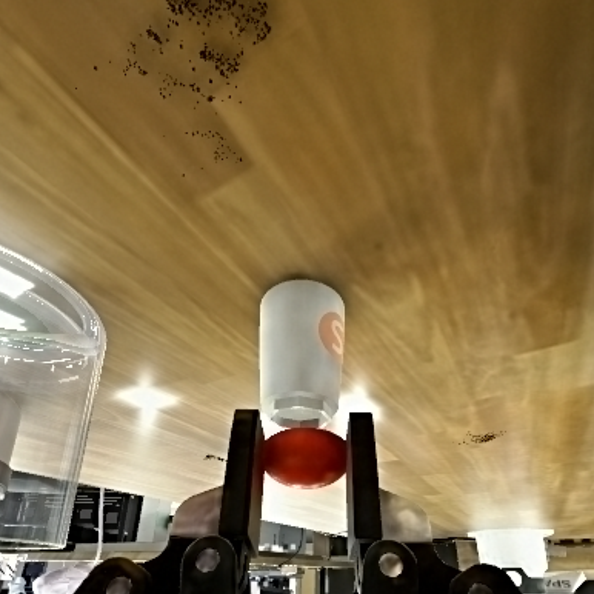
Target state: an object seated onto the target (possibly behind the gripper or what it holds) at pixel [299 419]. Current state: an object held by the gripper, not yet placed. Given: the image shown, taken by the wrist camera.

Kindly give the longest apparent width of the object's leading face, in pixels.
89

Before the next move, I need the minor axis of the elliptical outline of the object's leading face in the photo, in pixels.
47

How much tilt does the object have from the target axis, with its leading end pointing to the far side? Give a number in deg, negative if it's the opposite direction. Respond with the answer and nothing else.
+14

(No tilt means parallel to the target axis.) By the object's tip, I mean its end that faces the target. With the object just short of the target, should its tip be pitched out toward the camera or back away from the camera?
Out toward the camera

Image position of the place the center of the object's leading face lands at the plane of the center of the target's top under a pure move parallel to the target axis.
[306, 409]

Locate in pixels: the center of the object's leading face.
[305, 452]

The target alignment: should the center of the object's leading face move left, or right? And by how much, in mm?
2.5 mm left

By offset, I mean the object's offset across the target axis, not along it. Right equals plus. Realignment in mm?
-2.5 mm

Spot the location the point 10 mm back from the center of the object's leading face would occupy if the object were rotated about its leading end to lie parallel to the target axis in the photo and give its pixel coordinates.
[305, 482]

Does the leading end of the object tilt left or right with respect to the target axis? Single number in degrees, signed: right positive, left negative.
0

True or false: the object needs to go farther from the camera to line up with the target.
True
